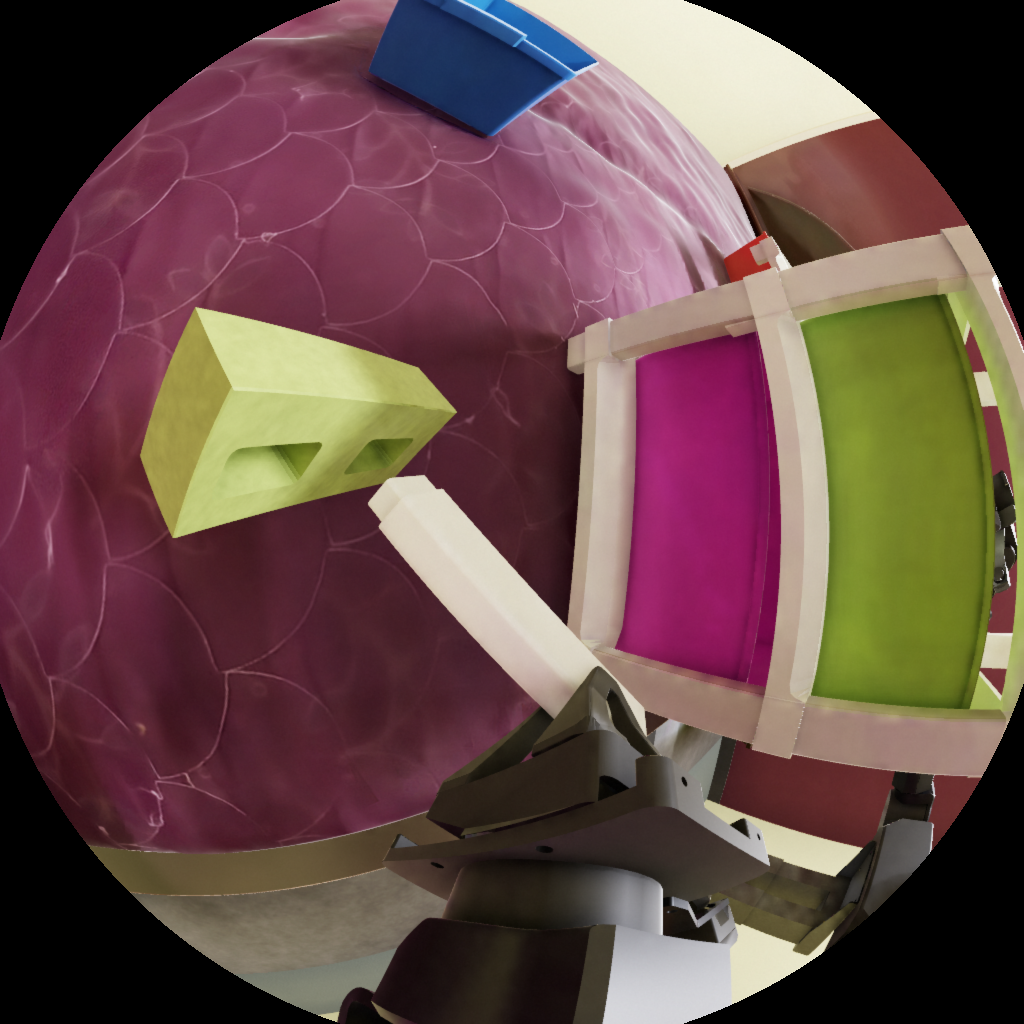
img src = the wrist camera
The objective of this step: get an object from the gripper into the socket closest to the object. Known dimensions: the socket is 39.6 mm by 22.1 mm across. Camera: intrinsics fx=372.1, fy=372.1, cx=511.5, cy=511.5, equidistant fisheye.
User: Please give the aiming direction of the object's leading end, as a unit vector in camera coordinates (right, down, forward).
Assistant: [-0.67, -0.74, 0.07]
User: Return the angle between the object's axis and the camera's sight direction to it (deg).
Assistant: 72
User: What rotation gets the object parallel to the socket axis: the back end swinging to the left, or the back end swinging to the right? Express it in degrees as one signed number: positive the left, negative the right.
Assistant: +1
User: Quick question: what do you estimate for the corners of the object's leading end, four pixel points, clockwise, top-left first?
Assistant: (388, 478), (426, 475), (405, 497), (366, 505)
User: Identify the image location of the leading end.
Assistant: (397, 488)
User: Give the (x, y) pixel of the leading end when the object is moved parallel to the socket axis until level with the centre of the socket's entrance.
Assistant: (374, 459)
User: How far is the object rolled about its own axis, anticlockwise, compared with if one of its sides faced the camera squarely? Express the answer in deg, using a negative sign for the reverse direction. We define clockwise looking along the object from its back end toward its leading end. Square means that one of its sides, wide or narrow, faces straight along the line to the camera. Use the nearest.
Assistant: +27
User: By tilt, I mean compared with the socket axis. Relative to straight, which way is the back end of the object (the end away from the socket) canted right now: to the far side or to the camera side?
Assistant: Camera side
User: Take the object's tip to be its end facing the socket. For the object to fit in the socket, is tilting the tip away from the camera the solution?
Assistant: No
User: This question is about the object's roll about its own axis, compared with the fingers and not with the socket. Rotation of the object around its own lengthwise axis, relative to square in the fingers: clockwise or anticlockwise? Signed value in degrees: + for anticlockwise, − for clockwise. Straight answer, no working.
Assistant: -3
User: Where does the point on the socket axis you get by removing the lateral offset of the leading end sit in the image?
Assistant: (403, 484)
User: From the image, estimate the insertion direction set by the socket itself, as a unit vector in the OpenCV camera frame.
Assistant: [-0.65, -0.76, 0.01]
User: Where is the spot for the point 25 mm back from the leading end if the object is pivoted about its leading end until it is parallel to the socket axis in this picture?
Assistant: (432, 531)
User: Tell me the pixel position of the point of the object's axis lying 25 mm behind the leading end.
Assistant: (432, 530)
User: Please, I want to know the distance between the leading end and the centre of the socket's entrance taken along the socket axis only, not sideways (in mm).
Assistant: 18
